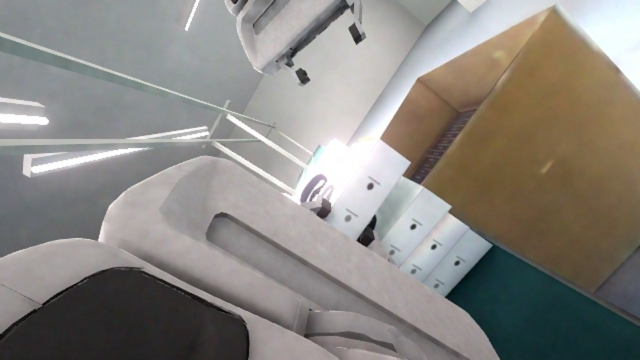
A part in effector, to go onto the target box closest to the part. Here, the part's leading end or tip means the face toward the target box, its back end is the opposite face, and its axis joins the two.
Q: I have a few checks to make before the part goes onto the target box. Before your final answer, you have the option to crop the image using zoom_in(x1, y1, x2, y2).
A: zoom_in(210, 30, 540, 360)
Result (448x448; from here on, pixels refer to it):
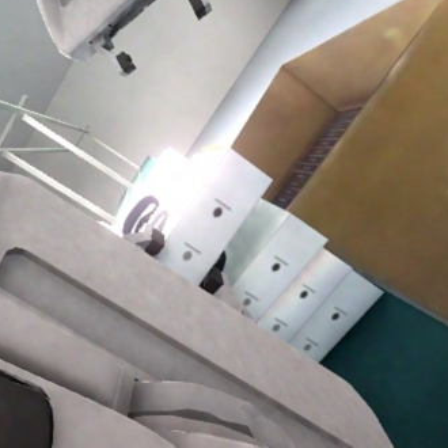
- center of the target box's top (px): [203, 277]
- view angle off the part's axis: 68°
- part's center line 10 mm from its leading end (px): [171, 258]
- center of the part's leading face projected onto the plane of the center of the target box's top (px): [211, 283]

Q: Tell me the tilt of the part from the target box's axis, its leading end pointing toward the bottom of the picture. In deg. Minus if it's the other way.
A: 1

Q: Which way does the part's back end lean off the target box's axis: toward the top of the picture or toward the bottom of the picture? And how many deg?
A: up, 1°

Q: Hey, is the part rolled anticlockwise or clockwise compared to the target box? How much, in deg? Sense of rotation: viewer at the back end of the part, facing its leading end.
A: anticlockwise, 7°

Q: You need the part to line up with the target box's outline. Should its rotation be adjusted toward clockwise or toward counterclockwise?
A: It should be adjusted toward clockwise.

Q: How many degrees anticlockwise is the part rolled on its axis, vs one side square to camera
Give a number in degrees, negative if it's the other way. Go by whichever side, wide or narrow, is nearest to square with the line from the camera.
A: -11

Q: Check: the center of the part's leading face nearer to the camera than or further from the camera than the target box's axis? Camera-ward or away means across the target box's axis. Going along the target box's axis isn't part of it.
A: nearer
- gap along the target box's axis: 27.8 mm
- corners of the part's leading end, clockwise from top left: [224, 176], [273, 180], [124, 391], [124, 320]
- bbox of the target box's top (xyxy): [149, 190, 290, 385]

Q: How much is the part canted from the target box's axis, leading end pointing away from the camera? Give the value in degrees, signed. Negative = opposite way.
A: 0

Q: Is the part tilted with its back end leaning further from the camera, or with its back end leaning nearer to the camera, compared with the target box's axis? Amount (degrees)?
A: 0°
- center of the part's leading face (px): [182, 265]
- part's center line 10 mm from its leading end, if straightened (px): [171, 258]
